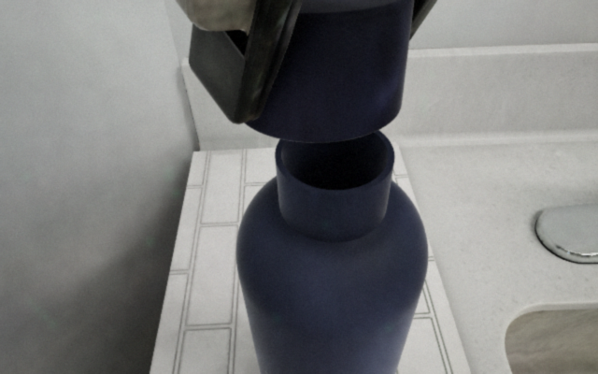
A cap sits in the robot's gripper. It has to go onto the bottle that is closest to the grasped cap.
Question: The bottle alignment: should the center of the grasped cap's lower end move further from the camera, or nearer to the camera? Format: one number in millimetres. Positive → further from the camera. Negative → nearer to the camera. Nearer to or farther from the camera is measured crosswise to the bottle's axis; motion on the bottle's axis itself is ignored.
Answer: 7.4

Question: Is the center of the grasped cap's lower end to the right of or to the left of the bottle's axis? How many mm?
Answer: 5.0 mm left

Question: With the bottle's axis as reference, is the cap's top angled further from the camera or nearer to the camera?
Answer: further
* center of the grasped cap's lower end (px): (317, 102)
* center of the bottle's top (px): (334, 152)
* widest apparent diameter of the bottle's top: 120 px
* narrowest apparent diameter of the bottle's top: 78 px
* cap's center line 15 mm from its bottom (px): (317, 44)
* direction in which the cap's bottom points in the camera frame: [0.03, 0.81, 0.59]
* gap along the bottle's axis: 22.9 mm
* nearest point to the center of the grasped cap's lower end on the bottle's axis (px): (336, 87)
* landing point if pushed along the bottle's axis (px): (317, 168)
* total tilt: 9°
